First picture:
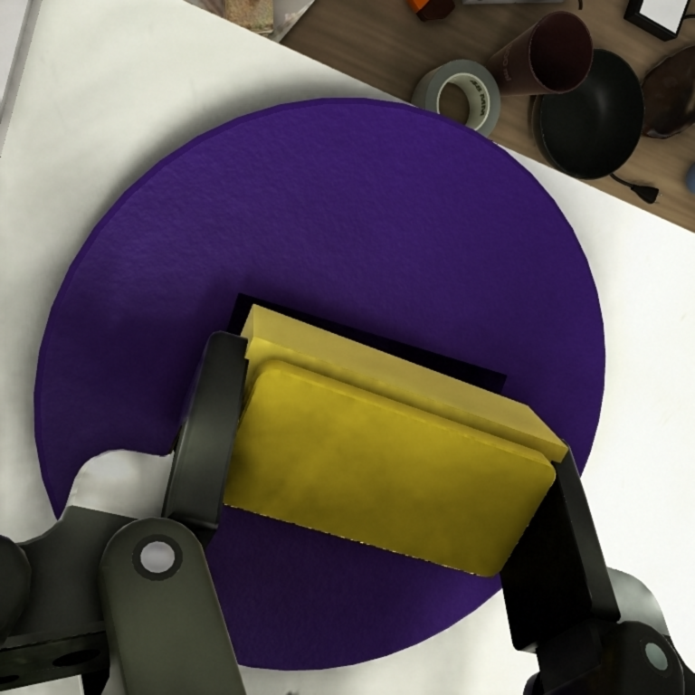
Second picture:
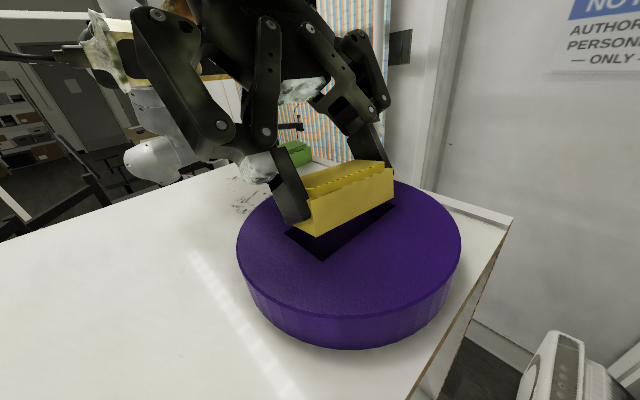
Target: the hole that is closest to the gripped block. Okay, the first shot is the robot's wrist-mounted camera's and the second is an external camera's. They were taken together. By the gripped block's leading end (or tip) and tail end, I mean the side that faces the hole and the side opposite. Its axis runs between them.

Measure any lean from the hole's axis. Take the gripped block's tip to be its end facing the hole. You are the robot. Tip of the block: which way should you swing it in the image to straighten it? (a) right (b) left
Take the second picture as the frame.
b
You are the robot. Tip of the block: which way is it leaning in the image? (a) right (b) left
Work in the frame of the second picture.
a
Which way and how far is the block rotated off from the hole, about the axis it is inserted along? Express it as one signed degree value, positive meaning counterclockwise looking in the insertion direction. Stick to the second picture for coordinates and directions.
-3°
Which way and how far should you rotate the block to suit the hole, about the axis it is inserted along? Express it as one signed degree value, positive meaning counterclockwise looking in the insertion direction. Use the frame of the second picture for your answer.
+3°
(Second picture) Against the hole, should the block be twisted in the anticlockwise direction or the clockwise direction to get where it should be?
anticlockwise
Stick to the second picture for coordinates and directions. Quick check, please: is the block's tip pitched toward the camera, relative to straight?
Yes
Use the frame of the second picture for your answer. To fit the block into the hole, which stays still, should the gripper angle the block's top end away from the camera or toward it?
Angle the top end 11 degrees toward the camera.
